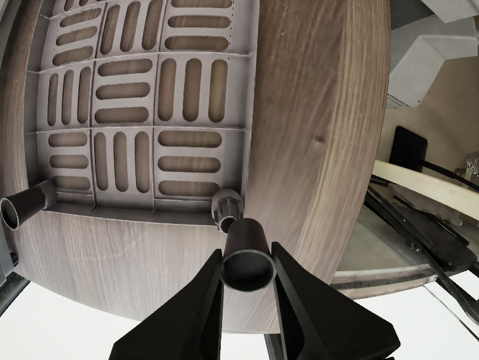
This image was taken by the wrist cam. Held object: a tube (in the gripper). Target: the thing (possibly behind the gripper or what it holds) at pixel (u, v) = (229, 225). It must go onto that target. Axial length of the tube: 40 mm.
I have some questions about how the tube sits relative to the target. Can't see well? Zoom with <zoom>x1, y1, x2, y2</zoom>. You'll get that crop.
<zoom>200, 180, 300, 280</zoom>
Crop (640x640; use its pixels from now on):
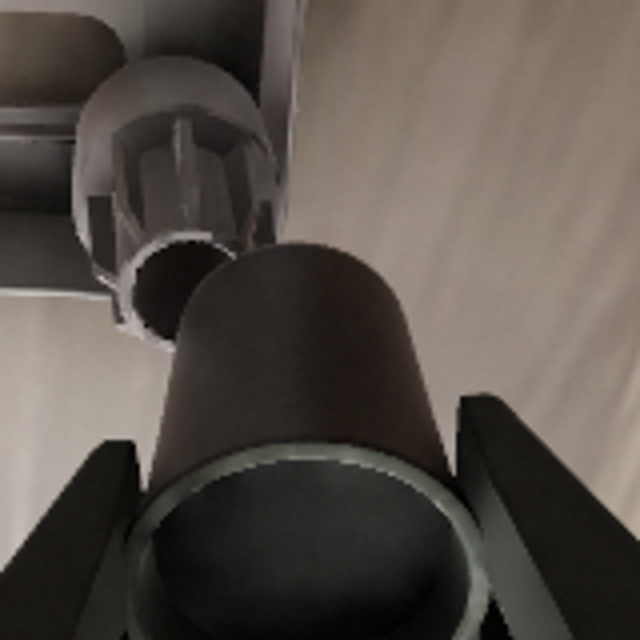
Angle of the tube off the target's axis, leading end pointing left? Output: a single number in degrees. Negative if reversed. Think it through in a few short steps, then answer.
Leading end at x=293, y=338
30 mm back along its center line: x=301, y=518
If it were straight, that would be at x=342, y=516
The difference has a component of 41.2 px left
At about 12.58 px/mm, that's 41.2 / 12.58 = 3.3 mm
Its back end leans asin(3.3 / 30) = 6° that way, so its leading end points right
Answer: -6
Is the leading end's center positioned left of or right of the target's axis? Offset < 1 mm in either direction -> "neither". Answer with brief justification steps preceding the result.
Leading end at x=293, y=338, target at x=188, y=291
Gap along the axis ≈ 3.9 mm
Pushed straight on, it lands at x=287, y=320
Its miss has a component of 91.5 px right
Scale that way ≈ 9.97 px/mm
Offset = 91.5 / 9.97 = 9.2 mm
Answer: right
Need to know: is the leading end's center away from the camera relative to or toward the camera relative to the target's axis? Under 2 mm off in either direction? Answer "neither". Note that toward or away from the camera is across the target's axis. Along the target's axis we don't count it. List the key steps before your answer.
Leading end at x=293, y=338, target at x=188, y=291
Gap along the axis ≈ 3.9 mm
Pushed straight on, it lands at x=287, y=320
Its miss has a component of 48.2 px away from the camera
Scale that way ≈ 8.73 px/mm
Offset = 48.2 / 8.73 = 5.5 mm
Answer: away
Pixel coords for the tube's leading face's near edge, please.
x=273, y=237
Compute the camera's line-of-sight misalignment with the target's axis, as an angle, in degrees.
27
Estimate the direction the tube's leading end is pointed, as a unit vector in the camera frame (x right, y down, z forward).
[0.00, -0.26, 0.97]
